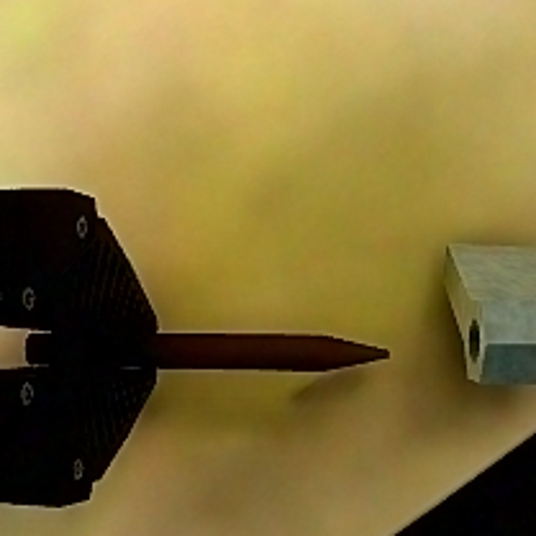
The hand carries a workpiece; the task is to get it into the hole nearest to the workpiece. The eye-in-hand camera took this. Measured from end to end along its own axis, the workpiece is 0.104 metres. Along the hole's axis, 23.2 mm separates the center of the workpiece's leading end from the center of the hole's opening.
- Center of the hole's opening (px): [474, 340]
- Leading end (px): [389, 354]
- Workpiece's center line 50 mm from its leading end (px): [202, 351]
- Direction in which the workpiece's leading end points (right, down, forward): [1.00, 0.02, -0.06]
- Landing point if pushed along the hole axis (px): [475, 354]

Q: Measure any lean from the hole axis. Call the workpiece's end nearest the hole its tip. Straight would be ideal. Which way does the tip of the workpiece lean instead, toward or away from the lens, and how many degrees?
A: Toward the lens, 10°

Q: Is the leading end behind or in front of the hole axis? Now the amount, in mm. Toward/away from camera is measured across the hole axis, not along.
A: Unclear from this view: somewhere between 8 mm in front and 4 mm behind. A closer look or another angle would help.
